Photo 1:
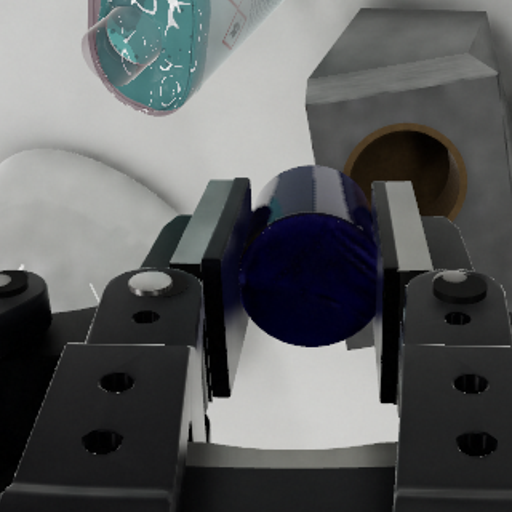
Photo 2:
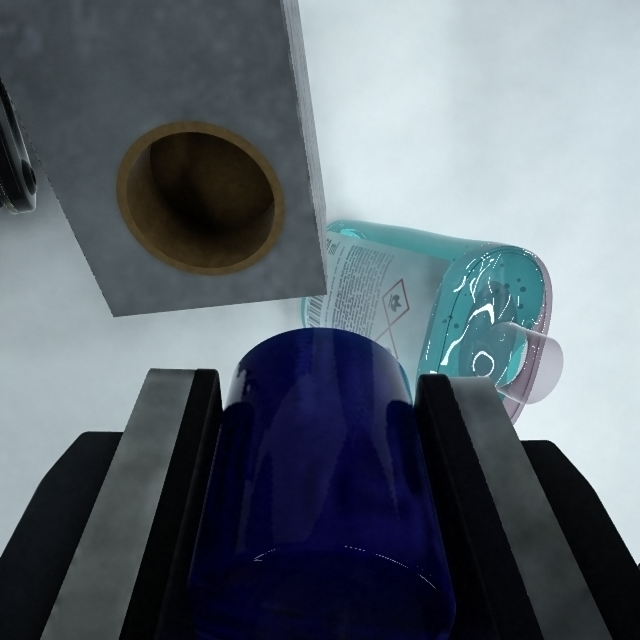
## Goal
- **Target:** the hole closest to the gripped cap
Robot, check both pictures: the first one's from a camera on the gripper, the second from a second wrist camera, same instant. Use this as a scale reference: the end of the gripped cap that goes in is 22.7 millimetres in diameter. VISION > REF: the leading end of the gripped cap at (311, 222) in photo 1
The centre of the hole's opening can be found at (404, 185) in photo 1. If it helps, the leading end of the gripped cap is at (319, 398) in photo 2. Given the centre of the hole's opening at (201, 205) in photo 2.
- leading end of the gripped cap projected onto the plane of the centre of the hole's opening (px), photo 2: (320, 233)

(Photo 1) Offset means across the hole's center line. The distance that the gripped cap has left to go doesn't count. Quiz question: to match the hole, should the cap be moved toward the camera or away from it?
Away from it
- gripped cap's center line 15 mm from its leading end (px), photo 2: (317, 503)
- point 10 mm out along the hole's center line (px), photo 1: (409, 197)
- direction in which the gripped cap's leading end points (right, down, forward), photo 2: [0.01, -0.58, 0.81]
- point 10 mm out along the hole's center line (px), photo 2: (190, 233)

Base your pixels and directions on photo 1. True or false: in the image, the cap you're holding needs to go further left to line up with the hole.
False

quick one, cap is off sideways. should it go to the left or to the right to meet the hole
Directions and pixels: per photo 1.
to the right
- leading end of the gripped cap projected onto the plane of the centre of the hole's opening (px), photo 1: (313, 165)

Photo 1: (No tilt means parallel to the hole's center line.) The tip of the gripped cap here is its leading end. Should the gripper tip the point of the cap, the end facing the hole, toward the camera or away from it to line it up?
Away from it

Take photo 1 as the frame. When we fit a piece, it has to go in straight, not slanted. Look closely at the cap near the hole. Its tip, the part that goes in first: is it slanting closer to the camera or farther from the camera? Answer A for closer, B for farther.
A
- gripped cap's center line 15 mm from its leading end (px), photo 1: (311, 254)

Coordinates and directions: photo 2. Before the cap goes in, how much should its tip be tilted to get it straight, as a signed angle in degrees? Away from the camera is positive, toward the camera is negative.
-2°

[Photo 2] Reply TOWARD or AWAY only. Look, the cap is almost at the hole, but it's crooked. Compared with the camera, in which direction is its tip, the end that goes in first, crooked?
AWAY

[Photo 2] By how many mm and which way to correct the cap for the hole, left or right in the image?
22 mm left

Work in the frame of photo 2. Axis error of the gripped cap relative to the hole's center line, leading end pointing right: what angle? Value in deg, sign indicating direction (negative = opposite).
1
